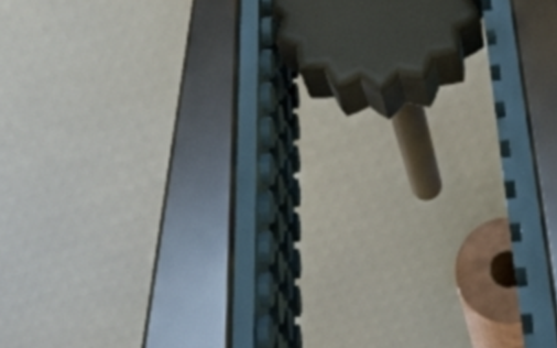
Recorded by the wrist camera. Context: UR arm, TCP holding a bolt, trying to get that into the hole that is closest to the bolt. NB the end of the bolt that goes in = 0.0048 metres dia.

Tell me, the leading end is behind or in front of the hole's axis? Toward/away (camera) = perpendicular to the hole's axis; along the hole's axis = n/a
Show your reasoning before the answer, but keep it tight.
Leading end at [426, 186], hole at [508, 268]
Gap along the axis ≈ 24.4 mm
Pushed straight in, it lands at [443, 247]
Its miss has a component of 35.6 px away from the viewer
Scale that way ≈ 6.01 px/mm
Offset = 35.6 / 6.01 = 5.9 mm
Answer: Behind
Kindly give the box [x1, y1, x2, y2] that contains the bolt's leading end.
[411, 171, 442, 201]
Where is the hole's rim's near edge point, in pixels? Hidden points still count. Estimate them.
[512, 286]
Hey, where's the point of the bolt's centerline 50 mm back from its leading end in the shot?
[385, 30]
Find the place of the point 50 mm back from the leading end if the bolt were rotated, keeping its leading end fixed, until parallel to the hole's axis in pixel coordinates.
[380, 14]
